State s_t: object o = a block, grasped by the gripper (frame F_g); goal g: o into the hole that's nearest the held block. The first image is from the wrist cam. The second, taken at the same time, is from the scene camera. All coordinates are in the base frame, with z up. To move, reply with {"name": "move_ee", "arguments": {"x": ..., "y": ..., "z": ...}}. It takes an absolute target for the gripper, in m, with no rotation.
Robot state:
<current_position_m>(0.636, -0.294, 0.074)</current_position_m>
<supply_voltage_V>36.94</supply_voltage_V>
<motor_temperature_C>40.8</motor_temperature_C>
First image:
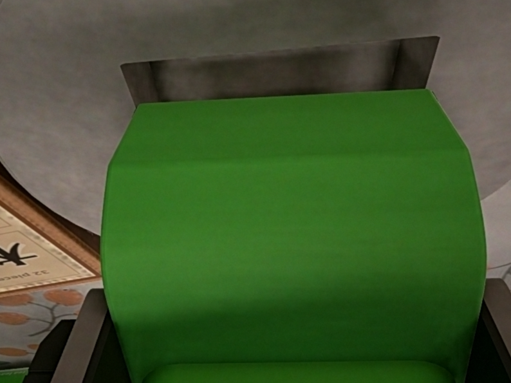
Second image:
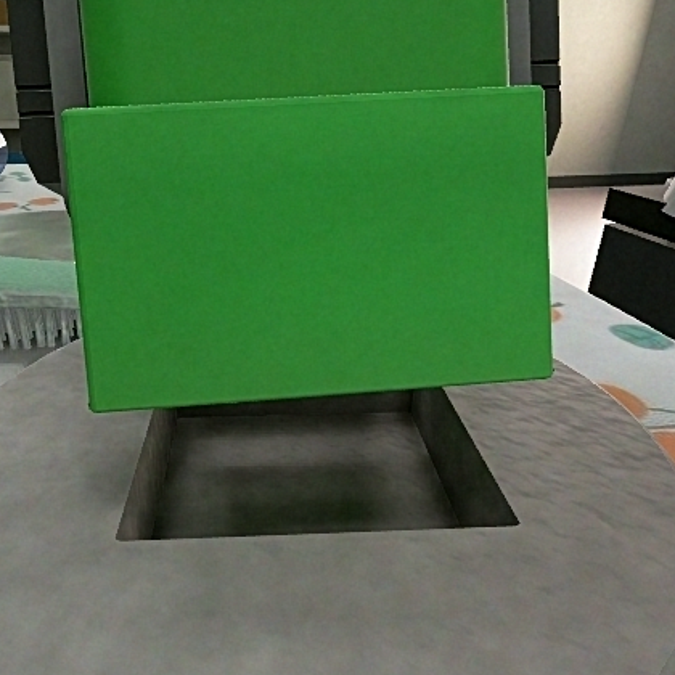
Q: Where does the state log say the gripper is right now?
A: (0.636, -0.294, 0.074)
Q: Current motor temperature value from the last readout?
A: 40.8 C
